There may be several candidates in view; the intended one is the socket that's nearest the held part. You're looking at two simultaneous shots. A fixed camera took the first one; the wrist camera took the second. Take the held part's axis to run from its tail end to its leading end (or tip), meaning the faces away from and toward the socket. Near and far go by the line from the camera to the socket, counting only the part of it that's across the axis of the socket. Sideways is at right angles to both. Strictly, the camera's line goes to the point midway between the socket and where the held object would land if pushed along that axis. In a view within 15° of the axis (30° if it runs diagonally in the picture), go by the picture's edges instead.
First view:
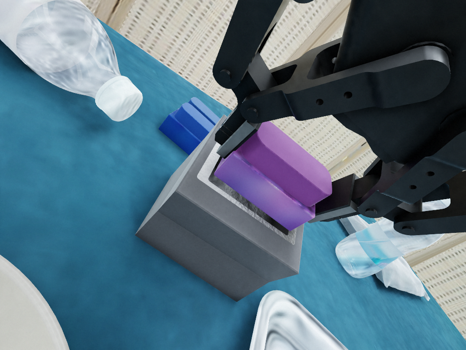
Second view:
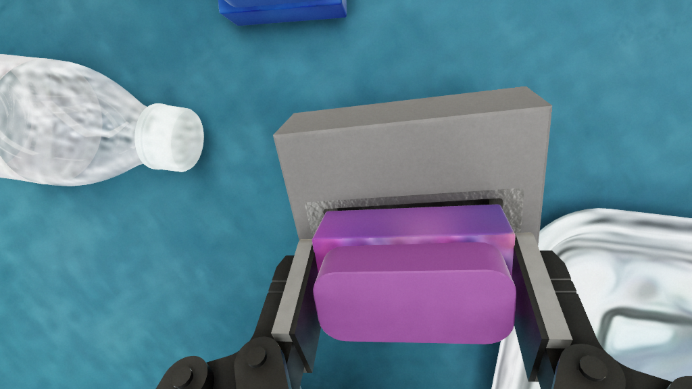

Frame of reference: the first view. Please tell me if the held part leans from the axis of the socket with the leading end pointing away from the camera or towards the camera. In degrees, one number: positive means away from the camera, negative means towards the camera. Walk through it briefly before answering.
Leading end at [257, 188]
30 mm back along its center line: [290, 163]
If it were straight, that would be at [290, 165]
The difference has a component of 2.1 px away from the camera
At about 0.93 px/mm, that's 2.1 / 0.93 = 2.3 mm
Its tail end leans asin(2.3 / 30) = 4° that way, so its leading end points towards the camera
Answer: -4
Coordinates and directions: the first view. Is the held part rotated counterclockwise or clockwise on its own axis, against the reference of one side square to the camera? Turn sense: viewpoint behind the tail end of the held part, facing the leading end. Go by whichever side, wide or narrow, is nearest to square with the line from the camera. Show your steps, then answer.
Across its leading end, its midline runs from [220, 160] to [291, 215]
Square to the camera, that would run from [229, 152] to [287, 226]
So it's rolled about 23° counterclockwise
Answer: counterclockwise
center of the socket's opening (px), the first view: [255, 190]
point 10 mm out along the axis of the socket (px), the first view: [265, 184]
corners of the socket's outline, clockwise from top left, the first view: [224, 147], [293, 199], [287, 236], [207, 179]
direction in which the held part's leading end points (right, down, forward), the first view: [-0.57, 0.53, 0.63]
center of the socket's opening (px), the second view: [411, 241]
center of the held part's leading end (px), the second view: [411, 244]
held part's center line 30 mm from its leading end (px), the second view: [412, 295]
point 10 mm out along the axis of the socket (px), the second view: [412, 257]
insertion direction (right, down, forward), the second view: [0.14, -0.47, 0.87]
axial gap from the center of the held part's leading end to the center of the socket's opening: 2.4 mm
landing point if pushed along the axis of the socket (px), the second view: [411, 240]
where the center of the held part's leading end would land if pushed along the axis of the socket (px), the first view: [255, 190]
